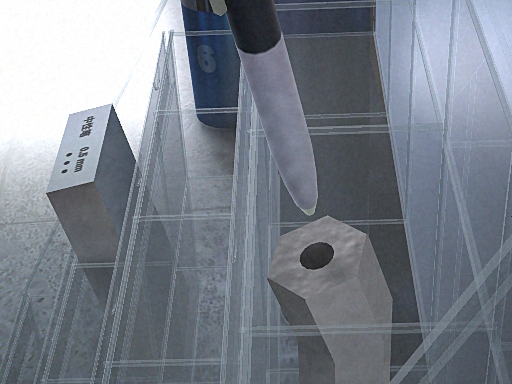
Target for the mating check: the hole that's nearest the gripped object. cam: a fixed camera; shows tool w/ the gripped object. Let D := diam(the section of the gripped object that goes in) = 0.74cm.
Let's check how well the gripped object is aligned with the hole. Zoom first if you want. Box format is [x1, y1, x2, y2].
[210, 90, 420, 300]
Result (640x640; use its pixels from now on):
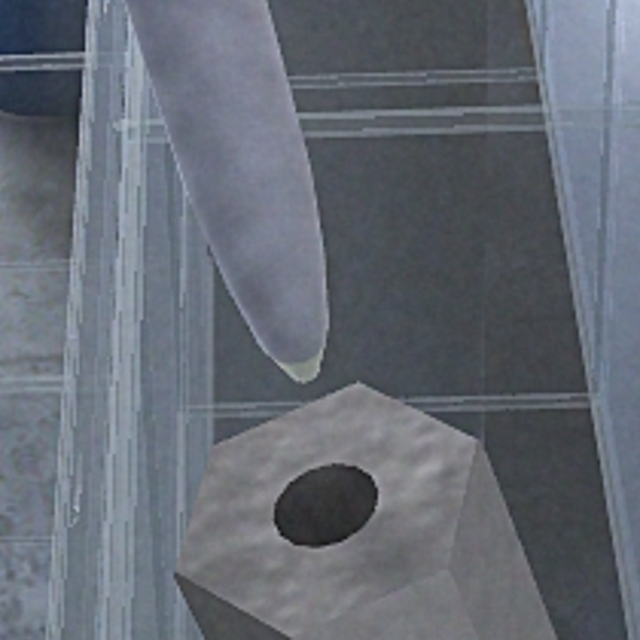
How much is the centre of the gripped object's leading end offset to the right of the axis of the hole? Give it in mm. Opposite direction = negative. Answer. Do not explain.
+3.1
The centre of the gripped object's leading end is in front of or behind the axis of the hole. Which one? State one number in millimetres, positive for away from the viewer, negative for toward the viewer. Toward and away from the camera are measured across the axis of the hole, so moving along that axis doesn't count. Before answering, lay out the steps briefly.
Leading end at [304, 370], hole at [325, 505]
Gap along the axis ≈ 13.0 mm
Pushed straight in, it lands at [344, 463]
Its miss has a component of 31.6 px away from the viewer
Scale that way ≈ 7.7 px/mm
Offset = 31.6 / 7.7 = 4.1 mm
Answer: +4.1
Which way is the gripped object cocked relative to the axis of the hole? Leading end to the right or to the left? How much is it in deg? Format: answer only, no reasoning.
4° left
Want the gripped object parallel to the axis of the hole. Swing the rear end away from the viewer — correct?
yes
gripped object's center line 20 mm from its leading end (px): [268, 247]
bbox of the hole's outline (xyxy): [273, 463, 378, 547]
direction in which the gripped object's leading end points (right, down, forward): [0.20, 0.54, 0.82]
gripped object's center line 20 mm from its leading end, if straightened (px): [238, 216]
